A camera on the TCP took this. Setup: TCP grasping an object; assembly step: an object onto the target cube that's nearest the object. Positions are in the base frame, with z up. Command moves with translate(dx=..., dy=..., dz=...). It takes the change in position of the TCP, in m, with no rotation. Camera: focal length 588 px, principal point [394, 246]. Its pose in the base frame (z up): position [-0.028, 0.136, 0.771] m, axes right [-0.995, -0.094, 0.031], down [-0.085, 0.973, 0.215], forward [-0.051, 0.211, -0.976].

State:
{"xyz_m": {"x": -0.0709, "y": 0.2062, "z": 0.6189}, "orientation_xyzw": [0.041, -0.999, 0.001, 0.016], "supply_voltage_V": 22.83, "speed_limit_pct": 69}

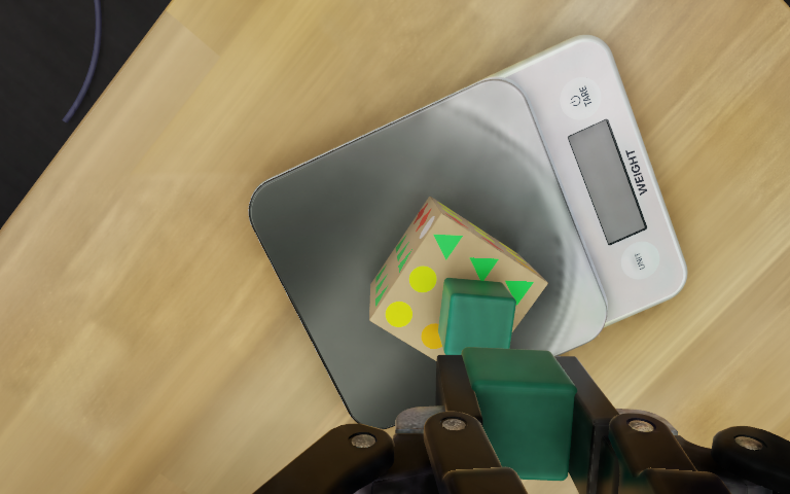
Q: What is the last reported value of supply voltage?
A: 22.83 V
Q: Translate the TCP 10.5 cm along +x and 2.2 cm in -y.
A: translate(dx=0.1050, dy=-0.0220, dz=0.0000)
